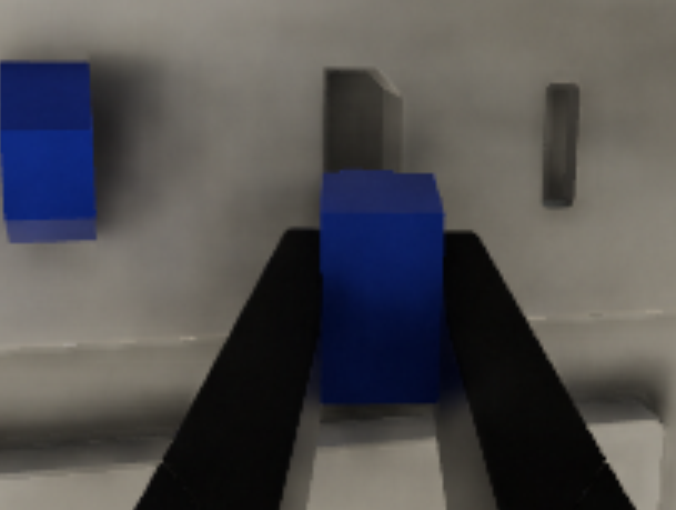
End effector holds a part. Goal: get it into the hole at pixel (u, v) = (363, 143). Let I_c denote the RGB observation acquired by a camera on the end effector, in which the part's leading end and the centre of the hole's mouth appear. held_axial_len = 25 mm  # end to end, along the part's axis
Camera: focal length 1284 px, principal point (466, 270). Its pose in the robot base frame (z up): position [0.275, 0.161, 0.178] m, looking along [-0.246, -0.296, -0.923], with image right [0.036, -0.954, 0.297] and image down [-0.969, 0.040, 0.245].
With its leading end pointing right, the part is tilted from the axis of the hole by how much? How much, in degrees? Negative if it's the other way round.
12
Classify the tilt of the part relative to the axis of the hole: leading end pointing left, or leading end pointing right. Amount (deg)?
right, 12°
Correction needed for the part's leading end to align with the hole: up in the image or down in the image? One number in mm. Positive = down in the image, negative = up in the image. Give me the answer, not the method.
-9.8
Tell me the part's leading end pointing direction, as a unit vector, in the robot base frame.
[0.08, -0.20, -0.98]
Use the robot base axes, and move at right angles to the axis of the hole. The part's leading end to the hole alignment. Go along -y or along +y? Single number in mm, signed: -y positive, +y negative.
0.6
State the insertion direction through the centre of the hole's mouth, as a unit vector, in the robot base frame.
[0.00, 0.00, -1.00]
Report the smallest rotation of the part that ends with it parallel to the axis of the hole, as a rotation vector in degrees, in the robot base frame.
[12, 5, 0]
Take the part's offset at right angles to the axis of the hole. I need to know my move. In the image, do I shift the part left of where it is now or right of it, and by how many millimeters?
Right of it, 0.9 mm
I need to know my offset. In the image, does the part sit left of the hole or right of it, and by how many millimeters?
Left of it, 0.9 mm
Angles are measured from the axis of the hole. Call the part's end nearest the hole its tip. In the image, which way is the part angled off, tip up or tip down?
Tip up
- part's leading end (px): (375, 236)
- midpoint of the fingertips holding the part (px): (368, 258)
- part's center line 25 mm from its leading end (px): (381, 309)
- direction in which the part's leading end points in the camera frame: [-0.09, -0.33, 0.94]
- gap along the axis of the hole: 9.6 mm
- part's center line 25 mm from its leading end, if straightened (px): (431, 289)
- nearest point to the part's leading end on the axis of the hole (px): (381, 155)
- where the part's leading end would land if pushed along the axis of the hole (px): (357, 219)
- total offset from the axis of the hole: 9.8 mm
